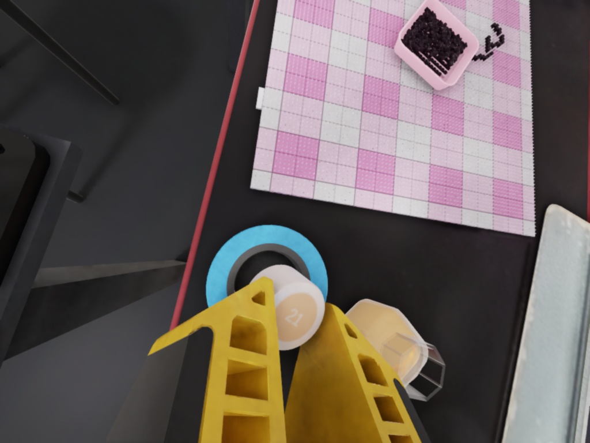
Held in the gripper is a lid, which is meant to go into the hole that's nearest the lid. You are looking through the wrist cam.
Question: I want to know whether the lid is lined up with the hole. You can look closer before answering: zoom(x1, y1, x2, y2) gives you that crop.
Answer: zoom(220, 210, 360, 350)
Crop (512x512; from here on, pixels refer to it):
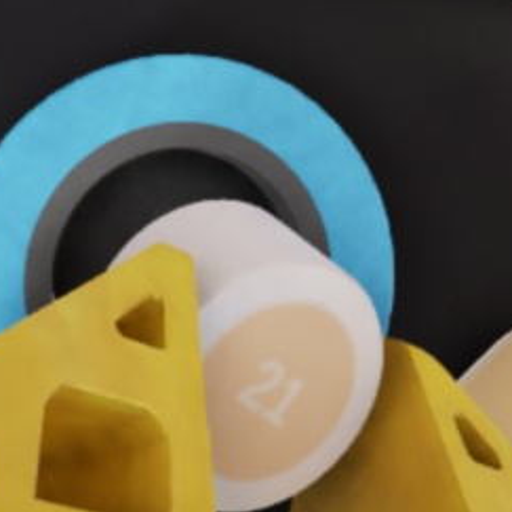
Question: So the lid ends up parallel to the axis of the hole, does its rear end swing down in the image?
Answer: No
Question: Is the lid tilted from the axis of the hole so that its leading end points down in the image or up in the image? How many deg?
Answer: Up, 18°
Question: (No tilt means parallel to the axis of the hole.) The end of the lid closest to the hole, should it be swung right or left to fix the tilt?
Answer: It should be swung right.
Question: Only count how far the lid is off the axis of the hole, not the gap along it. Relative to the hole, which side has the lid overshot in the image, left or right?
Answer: Right
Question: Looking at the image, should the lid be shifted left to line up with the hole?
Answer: Yes
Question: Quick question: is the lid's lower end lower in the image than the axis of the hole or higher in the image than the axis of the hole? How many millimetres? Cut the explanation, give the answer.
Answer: Lower, 2.9 mm
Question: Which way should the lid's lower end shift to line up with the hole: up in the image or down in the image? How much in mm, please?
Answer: Up, 2.9 mm
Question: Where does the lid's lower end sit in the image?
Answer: (201, 311)
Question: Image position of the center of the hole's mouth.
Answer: (183, 276)
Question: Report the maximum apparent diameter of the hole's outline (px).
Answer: 266 px
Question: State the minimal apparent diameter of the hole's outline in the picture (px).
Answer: 252 px
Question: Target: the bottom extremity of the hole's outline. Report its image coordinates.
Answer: (181, 410)
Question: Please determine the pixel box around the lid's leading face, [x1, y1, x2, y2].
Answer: [87, 198, 303, 419]
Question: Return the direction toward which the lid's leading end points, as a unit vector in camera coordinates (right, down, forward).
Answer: [-0.47, -0.20, 0.86]
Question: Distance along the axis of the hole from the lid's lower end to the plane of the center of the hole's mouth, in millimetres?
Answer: Can't tell exactly when looking along the axis: probably 5 to 19 mm. A look from the side would help.
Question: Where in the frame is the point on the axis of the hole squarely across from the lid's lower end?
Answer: (194, 286)
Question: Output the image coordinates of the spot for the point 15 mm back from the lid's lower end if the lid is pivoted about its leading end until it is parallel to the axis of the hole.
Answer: (221, 332)
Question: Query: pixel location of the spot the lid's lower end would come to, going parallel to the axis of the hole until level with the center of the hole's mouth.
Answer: (189, 299)
